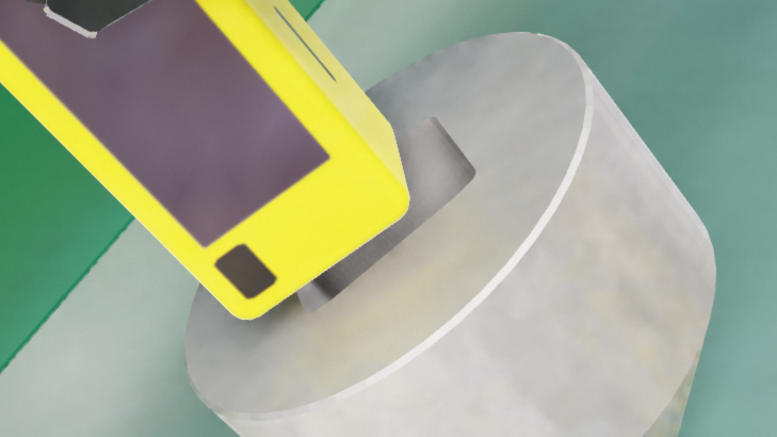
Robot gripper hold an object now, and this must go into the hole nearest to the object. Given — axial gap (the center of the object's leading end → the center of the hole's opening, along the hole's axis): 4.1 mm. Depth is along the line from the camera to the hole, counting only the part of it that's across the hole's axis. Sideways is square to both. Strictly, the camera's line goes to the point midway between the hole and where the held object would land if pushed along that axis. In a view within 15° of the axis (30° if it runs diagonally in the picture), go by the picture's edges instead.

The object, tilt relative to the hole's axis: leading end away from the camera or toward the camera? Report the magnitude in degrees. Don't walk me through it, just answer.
toward, 0.8 degrees
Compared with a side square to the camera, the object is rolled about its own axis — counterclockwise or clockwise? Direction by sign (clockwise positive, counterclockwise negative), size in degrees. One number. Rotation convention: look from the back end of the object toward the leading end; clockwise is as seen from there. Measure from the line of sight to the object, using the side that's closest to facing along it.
16.3
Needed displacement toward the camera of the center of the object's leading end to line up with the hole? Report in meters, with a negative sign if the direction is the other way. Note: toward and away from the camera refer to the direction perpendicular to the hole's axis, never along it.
-0.003
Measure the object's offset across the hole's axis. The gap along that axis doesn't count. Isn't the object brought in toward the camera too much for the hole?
Yes
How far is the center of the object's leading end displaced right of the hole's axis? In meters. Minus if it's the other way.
-0.006
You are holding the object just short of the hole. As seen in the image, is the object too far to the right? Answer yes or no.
No
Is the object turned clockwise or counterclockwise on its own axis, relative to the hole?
clockwise
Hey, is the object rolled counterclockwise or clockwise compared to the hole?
clockwise
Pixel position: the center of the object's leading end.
(324, 230)
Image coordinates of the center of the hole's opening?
(372, 212)
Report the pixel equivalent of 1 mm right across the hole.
8.0
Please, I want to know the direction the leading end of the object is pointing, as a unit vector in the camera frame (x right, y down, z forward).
[0.58, 0.63, 0.52]
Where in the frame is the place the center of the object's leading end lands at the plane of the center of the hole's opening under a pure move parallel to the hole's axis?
(345, 252)
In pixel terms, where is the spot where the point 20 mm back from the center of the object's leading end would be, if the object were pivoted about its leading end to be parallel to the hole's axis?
(216, 116)
